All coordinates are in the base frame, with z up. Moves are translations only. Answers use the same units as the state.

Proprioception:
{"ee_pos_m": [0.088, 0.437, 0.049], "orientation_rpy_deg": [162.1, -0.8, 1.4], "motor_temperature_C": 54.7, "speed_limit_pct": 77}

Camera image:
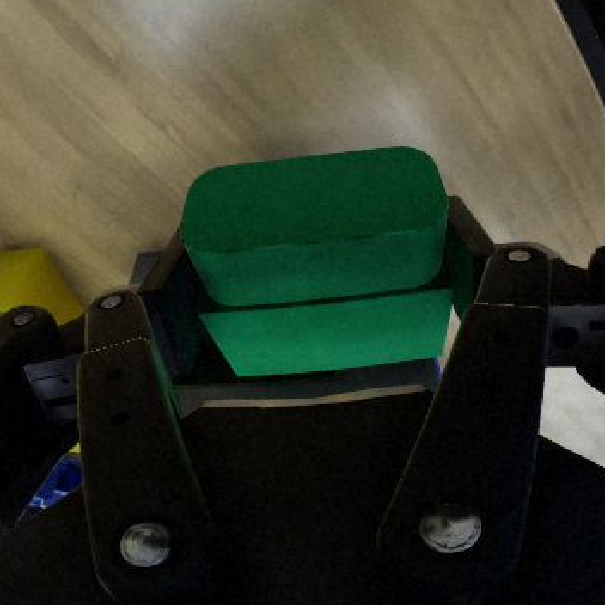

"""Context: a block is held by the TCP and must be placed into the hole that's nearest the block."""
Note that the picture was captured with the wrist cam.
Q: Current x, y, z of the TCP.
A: [0.088, 0.437, 0.049]
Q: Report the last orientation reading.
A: [162.1, -0.8, 1.4]
